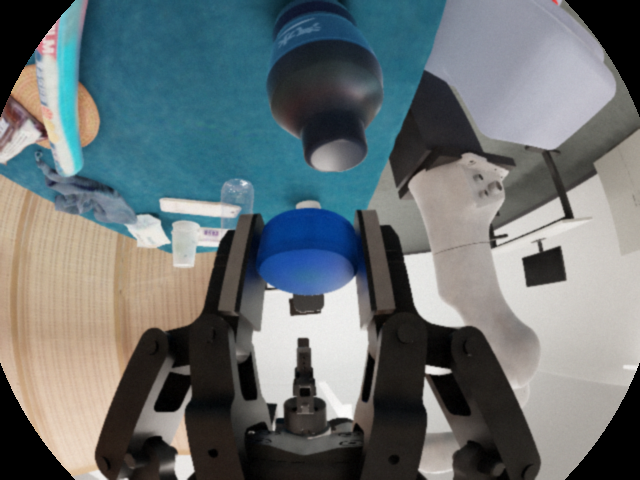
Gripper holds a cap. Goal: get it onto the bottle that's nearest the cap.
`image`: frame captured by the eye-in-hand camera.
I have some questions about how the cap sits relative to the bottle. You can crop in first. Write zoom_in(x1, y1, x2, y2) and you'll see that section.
zoom_in(150, 60, 400, 310)
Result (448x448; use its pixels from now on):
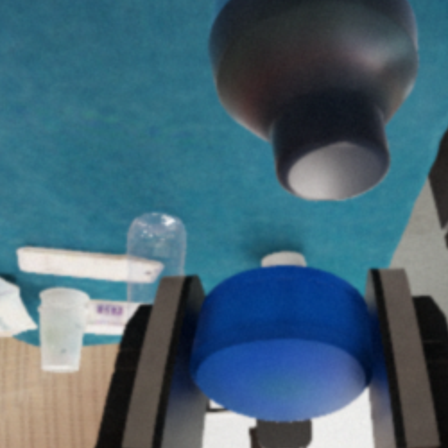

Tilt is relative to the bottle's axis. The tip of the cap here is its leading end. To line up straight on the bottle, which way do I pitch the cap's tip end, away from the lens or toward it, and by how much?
Toward the lens, 25°

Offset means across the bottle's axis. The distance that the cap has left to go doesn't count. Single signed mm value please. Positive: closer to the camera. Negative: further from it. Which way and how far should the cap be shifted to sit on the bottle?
-2

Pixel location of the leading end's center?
[284, 322]

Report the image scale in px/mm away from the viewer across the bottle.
2.3

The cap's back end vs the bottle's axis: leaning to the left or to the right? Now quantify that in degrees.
left, 2 degrees

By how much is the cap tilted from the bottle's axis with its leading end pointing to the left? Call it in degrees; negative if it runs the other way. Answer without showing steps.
-2

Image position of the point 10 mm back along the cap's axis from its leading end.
[283, 363]

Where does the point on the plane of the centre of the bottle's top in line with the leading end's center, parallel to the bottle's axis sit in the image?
[272, 176]

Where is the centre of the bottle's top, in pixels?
[334, 175]

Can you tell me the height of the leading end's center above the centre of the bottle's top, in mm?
36 mm
